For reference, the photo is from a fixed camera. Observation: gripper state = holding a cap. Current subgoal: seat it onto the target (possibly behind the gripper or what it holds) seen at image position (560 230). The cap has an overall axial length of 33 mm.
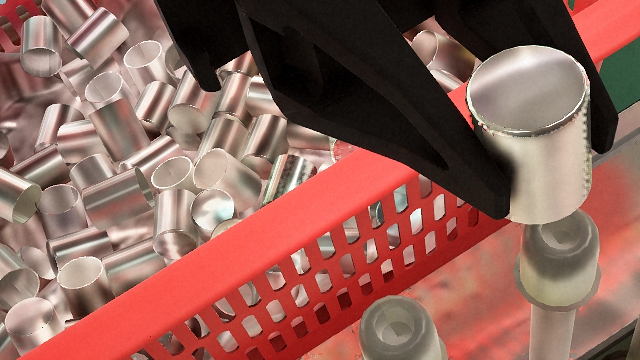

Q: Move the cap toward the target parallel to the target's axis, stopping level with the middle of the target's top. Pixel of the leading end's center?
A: (534, 247)

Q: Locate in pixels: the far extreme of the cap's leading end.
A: (537, 136)

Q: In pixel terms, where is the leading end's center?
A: (535, 179)

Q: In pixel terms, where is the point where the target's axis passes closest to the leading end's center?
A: (565, 160)

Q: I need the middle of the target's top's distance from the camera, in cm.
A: 26.1 cm

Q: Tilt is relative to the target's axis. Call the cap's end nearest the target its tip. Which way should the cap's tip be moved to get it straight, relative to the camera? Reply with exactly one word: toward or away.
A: away

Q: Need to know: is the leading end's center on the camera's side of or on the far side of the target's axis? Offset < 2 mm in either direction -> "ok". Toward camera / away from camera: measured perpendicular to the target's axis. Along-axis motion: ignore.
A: Camera's side

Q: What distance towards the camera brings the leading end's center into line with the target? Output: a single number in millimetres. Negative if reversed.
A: -5.3

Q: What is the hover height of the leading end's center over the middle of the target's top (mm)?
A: 34.9 mm

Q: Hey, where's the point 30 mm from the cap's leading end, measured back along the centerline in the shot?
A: (526, 93)

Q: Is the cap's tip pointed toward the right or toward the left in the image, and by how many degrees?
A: Toward the right, 4°

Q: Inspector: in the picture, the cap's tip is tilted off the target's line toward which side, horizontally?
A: Right

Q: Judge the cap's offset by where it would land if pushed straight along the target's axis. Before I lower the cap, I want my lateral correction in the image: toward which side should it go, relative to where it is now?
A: The right.

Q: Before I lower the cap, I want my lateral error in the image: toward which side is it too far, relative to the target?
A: The left.

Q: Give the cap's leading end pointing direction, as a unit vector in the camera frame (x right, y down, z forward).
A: [0.23, 0.60, 0.77]
